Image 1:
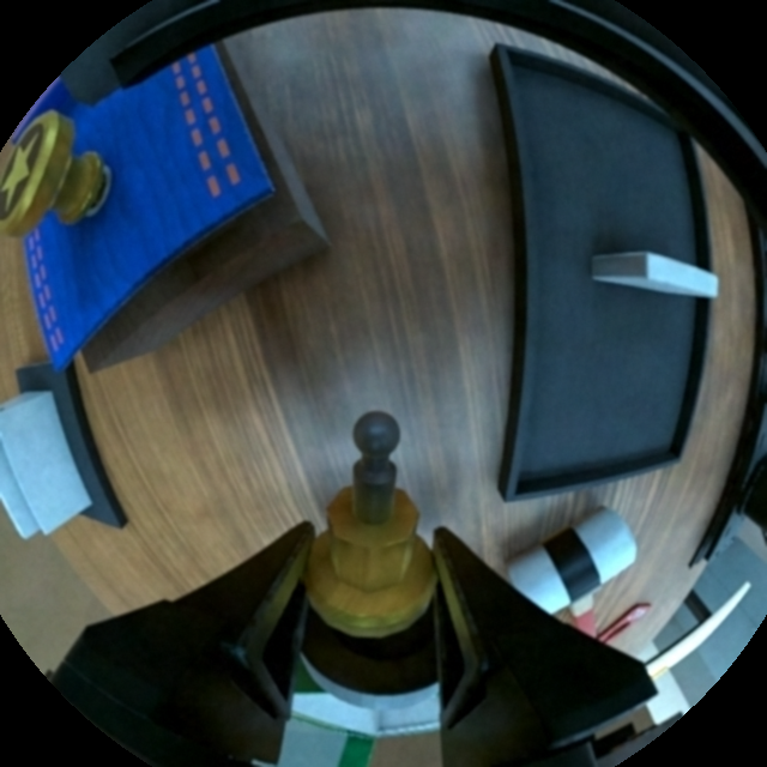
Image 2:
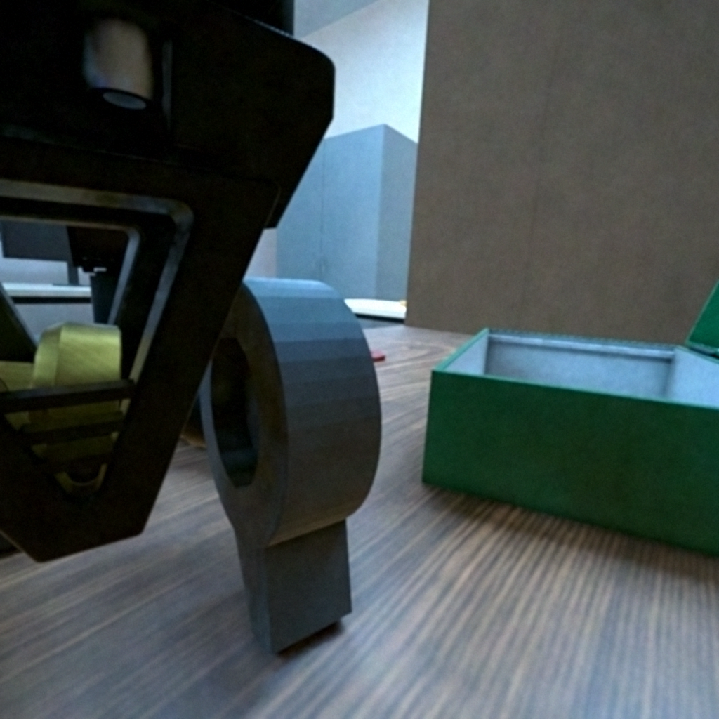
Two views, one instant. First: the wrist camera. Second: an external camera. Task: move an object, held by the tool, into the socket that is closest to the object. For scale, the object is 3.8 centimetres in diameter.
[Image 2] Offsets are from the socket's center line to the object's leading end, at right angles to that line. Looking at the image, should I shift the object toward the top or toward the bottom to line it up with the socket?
Shift it toward the bottom of the image.
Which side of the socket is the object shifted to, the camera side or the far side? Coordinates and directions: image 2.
The camera side, 6.7 mm.
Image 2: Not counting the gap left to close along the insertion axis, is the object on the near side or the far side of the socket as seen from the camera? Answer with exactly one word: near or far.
near
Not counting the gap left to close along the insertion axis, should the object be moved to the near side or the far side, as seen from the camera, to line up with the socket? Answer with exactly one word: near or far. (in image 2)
far
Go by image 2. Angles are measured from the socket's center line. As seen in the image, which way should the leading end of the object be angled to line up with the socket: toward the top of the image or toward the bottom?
top
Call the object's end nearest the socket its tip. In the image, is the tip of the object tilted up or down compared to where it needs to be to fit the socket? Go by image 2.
down
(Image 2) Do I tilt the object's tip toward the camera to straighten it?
Yes.
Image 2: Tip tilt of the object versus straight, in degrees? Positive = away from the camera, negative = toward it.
+2°
